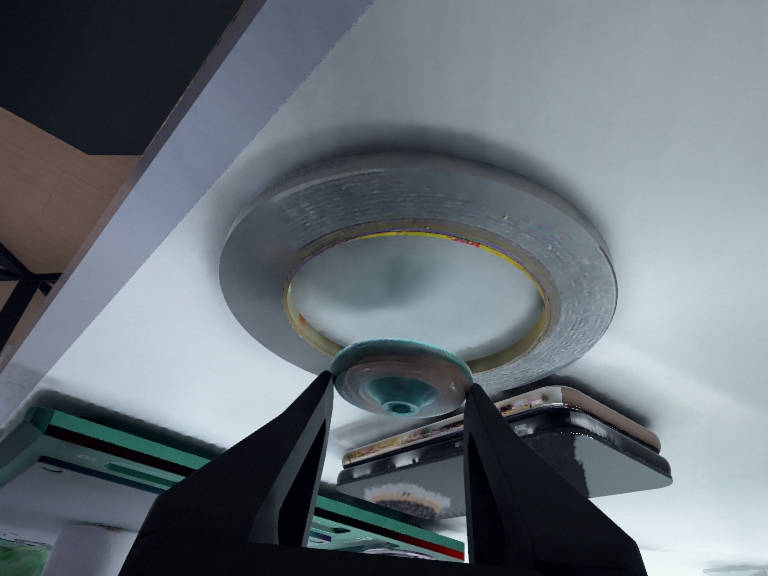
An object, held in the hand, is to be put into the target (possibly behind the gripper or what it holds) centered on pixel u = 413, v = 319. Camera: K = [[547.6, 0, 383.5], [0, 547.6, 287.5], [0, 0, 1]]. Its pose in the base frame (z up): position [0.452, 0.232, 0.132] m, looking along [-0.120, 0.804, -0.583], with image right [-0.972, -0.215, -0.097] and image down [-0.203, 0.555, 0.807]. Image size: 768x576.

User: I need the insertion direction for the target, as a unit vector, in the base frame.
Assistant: [0.00, 0.00, -1.00]
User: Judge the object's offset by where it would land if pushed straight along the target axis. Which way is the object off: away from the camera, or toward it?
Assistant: away
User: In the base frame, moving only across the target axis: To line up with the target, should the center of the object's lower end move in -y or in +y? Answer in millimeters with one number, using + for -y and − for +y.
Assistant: 9
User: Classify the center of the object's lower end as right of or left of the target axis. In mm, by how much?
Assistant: 2 mm left
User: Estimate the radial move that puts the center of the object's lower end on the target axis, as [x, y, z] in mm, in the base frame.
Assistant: [-0.6, -8.8, 0.0]
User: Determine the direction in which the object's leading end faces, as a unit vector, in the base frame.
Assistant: [0.00, -0.01, -1.00]
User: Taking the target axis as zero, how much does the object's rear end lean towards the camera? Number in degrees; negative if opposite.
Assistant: -0.5
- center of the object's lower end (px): (401, 368)
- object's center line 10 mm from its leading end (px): (399, 398)
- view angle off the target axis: 57.4 degrees
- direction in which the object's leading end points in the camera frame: [0.10, -0.81, 0.58]
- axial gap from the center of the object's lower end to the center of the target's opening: 13 mm
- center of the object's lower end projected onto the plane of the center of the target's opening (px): (404, 333)
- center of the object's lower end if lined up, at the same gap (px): (410, 355)
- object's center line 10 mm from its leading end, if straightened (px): (399, 398)
